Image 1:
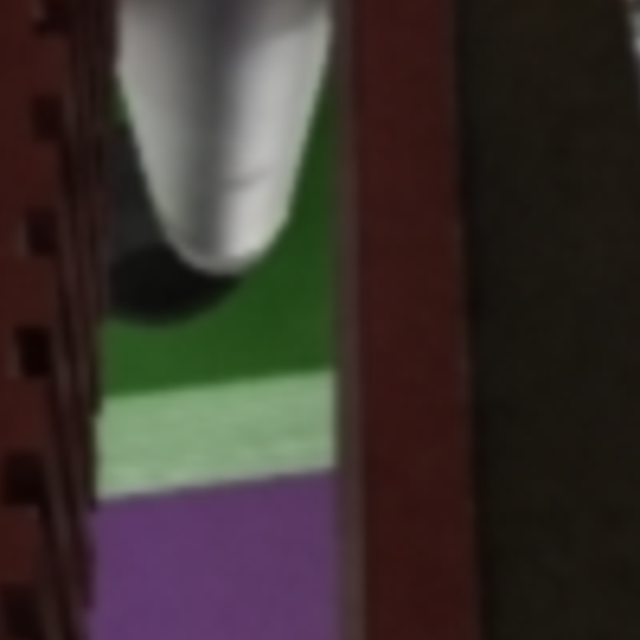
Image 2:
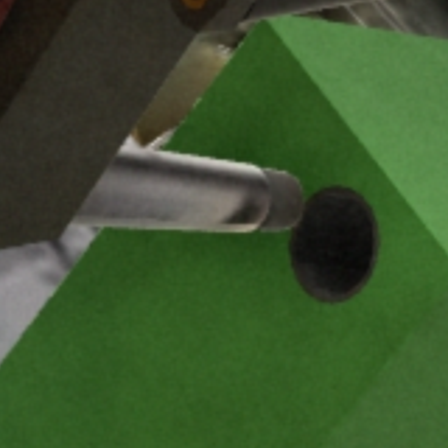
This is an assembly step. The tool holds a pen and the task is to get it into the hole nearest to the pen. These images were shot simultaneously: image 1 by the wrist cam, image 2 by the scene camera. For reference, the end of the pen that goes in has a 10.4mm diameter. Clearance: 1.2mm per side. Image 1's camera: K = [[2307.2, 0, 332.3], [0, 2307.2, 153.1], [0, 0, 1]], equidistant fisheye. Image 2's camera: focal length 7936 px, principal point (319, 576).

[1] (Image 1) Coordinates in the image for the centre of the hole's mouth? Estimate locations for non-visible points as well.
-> (152, 222)
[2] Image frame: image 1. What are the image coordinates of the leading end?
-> (221, 220)
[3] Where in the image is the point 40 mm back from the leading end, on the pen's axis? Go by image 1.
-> (219, 27)
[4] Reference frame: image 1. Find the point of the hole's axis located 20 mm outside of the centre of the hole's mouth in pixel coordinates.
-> (145, 150)
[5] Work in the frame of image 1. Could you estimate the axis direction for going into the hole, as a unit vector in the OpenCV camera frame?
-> [-0.06, 0.25, 0.97]
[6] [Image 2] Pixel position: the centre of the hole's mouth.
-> (334, 244)
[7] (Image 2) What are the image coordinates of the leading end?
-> (285, 201)
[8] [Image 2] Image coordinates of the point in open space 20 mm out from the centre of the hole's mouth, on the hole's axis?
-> (229, 231)
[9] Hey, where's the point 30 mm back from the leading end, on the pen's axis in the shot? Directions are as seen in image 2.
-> (122, 186)
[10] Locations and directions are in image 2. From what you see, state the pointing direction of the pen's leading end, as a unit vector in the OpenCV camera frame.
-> [0.65, 0.03, 0.76]
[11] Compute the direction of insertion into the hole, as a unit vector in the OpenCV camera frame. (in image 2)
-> [0.64, 0.05, 0.76]
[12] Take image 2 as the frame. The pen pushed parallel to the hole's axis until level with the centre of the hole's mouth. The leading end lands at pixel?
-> (325, 207)
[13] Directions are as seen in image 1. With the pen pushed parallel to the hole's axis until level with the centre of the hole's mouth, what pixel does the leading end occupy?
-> (220, 245)
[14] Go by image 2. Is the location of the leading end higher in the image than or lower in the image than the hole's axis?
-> Higher
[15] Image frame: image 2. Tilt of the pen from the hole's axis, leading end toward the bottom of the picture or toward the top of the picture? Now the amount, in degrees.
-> Up, 1°
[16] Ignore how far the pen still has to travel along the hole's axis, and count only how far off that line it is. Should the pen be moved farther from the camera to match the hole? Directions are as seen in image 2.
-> No
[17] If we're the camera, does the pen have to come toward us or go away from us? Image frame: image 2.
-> toward us
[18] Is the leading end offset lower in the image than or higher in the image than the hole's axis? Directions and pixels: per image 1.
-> Lower
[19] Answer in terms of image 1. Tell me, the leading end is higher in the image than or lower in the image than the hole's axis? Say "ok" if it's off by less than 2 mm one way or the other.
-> ok
